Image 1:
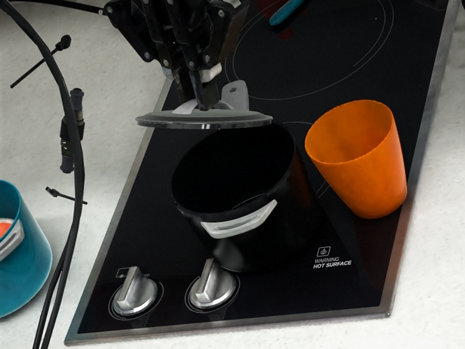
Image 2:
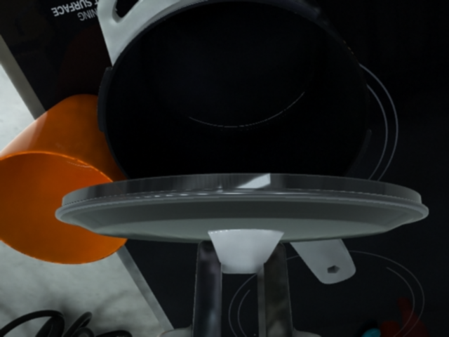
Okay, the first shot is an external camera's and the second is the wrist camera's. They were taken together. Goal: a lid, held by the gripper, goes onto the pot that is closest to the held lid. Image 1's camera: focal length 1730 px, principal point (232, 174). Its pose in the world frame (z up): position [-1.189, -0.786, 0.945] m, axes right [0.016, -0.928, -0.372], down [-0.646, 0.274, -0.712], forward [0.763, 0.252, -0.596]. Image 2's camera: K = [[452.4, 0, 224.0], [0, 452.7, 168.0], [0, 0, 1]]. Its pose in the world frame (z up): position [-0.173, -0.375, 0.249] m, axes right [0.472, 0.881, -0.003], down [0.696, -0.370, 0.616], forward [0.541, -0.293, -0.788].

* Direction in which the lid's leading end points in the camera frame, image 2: [0.00, -0.98, 0.22]
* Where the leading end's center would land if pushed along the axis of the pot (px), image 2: (236, 119)
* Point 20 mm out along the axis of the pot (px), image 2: (236, 159)
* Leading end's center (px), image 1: (203, 123)
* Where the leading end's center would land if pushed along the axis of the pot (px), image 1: (228, 171)
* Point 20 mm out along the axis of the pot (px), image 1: (223, 148)
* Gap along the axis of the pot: 54.5 mm
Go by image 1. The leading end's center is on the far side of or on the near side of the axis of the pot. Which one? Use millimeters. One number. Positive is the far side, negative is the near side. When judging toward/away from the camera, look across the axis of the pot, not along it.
-4.0
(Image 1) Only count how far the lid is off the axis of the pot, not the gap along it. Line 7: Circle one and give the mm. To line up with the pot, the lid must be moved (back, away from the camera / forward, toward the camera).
Back, away from the camera, 4.0 mm
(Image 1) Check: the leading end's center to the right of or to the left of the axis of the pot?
Left
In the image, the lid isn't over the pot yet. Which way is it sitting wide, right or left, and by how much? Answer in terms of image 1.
Left, 4.7 mm
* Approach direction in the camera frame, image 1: [0.37, 0.71, 0.60]
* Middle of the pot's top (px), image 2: (235, 131)
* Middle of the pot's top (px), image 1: (232, 165)
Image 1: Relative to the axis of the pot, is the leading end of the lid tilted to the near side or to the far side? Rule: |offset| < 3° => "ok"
Near side
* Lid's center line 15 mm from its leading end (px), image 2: (239, 254)
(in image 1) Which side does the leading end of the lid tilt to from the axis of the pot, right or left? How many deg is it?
27° left
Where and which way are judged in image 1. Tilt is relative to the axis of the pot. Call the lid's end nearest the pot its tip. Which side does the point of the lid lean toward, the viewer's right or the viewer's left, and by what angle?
The viewer's left, 27°
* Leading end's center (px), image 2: (239, 207)
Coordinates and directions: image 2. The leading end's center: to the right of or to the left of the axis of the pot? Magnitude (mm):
0.6 mm right
